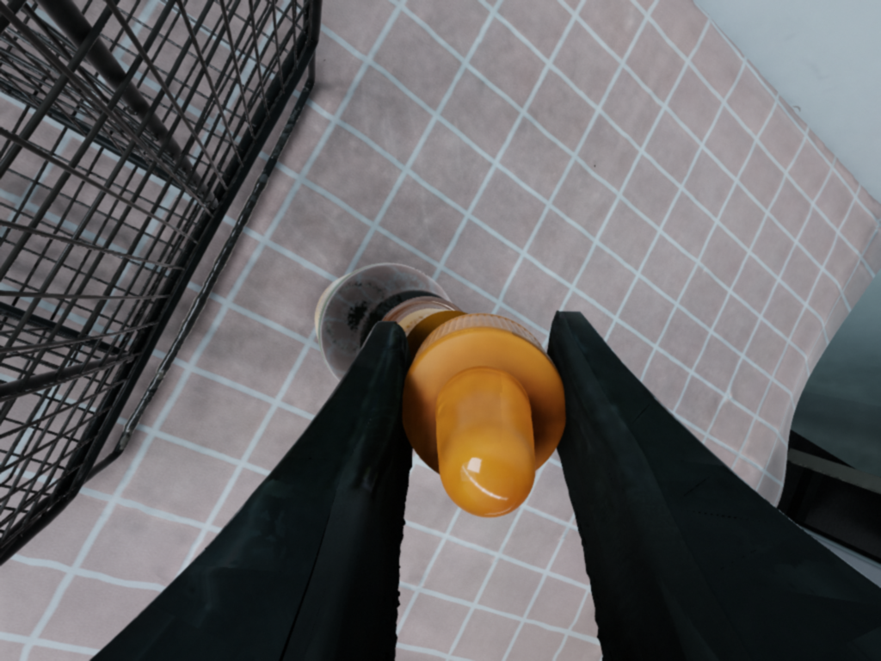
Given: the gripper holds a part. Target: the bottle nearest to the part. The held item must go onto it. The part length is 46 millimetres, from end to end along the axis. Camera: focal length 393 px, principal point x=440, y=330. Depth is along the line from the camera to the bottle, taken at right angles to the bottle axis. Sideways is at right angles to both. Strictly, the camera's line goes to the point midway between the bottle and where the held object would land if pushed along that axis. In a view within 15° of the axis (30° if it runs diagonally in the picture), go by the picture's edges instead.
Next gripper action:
Tilt the part's tail end 12 degrees up in the image and 21 degrees away from the camera, pivoting on its leading end. Move the part 5.2 mm toward the camera. Then slide it straight on.
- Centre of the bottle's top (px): x=449, y=362
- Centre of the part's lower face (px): x=480, y=382
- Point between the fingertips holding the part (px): x=478, y=347
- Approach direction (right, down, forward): [-0.33, -0.09, 0.94]
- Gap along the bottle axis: 8.6 mm
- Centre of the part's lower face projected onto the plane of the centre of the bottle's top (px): x=465, y=375
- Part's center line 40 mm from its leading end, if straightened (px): x=609, y=450
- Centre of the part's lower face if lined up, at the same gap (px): x=463, y=369
